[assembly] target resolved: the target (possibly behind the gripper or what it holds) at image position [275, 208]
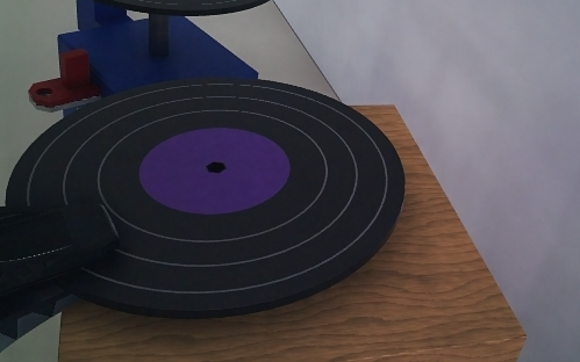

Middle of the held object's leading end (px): (216, 175)
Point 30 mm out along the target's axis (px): (282, 147)
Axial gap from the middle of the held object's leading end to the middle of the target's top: 9.7 mm
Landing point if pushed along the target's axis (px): (215, 194)

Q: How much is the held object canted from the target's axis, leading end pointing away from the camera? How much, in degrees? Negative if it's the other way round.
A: -1

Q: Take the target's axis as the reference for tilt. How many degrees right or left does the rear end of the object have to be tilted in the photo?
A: 5° right.

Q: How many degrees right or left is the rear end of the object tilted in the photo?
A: 5° left.

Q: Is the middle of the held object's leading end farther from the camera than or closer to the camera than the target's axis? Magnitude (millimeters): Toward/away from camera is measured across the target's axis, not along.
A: 5.8 mm farther
